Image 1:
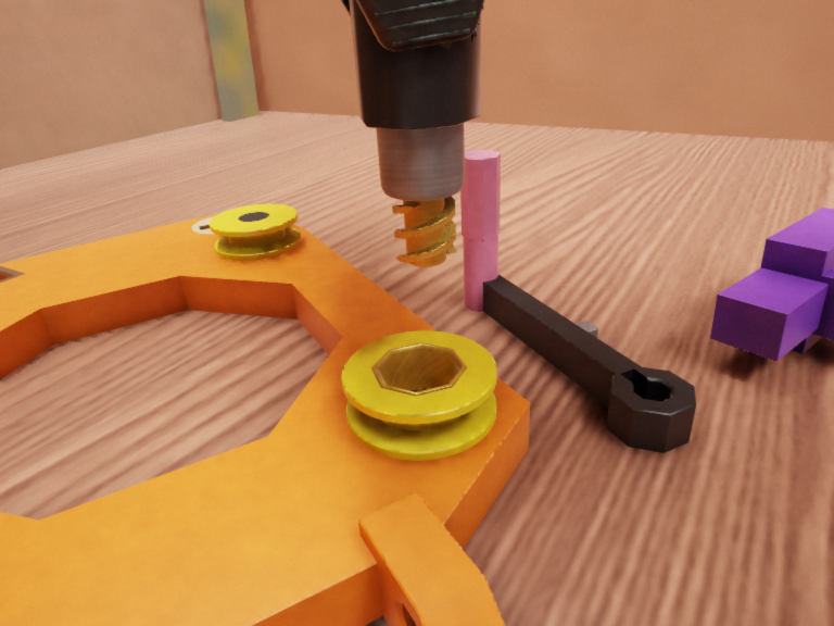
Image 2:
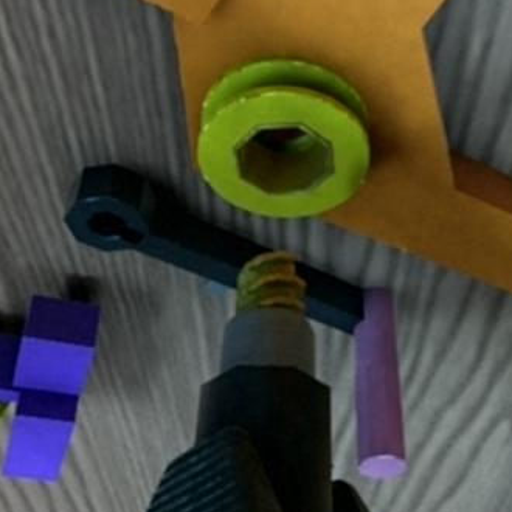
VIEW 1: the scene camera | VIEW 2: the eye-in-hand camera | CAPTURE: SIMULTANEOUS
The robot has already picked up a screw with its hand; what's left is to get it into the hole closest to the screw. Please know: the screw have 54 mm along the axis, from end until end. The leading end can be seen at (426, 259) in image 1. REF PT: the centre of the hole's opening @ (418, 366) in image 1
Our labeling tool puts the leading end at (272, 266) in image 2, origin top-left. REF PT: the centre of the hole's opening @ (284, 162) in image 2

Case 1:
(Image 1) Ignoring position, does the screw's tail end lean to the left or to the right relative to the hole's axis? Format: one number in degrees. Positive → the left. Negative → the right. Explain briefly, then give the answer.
Leading end at (426, 259)
30 mm back along its center line: (418, 104)
If it were straight, that would be at (419, 104)
The difference has a component of 0.2 px to the left
At about 5.58 px/mm, that's 0.2 / 5.58 = 0.0 mm
Its tail end leans asin(0.0 / 30) = 0° that way
Answer: 0
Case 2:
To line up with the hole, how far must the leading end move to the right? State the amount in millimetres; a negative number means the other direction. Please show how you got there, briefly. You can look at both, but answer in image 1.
Leading end at (426, 259), hole at (418, 366)
Gap along the axis ≈ 24.4 mm
Pushed straight in, it lands at (431, 362)
Its miss has a component of 13.2 px to the right
Scale that way ≈ 4.54 px/mm
Offset = 13.2 / 4.54 = 2.9 mm
Answer: -2.9
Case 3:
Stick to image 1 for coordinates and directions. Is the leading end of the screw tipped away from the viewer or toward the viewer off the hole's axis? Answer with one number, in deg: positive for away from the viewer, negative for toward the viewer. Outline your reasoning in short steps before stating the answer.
Leading end at (426, 259)
30 mm back along its center line: (418, 104)
If it were straight, that would be at (419, 104)
The difference has a component of 0.2 px toward the viewer
At about 0.84 px/mm, that's 0.2 / 0.84 = 0.2 mm
Its tail end leans asin(0.2 / 30) = 0° that way
Answer: 0
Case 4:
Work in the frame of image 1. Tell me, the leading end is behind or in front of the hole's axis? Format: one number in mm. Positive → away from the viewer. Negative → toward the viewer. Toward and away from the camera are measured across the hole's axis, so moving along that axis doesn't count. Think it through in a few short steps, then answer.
Image 1: leading end at (426, 259), hole at (418, 366)
Image 2: leading end at (272, 266), hole at (284, 162)
Let g be the gap along the axis, d the offset away from image 1's camera, and s the offset to the right in image 1
s ≈ 2.9 mm
In image 1 it looks 21.3 mm out along the axis: 0.84 g + 0.54 d - 0.01 s = 21.3
In image 2 it looks -1.6 mm across the axis (right is positive): 0.57 d - 0.82 s = -1.6
Solving: g = 24.5 mm, d = 1.4 mm
Answer: +1.4
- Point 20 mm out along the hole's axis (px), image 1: (413, 283)
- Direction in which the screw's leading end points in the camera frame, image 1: [0.05, 0.88, 0.47]
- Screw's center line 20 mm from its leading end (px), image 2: (268, 358)
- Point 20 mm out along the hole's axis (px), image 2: (281, 238)
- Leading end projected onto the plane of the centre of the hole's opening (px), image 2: (276, 171)
